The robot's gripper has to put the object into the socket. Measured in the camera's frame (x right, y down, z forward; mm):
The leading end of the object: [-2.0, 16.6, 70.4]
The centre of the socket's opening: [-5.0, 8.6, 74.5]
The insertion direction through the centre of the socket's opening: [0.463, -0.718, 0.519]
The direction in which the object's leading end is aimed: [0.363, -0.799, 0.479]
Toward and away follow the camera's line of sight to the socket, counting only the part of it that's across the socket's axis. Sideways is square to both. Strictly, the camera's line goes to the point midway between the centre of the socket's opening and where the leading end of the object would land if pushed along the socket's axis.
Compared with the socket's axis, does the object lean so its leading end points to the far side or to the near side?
Near side
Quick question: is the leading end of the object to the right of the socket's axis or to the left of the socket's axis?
Right
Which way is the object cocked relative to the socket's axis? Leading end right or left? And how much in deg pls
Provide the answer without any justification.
7° left
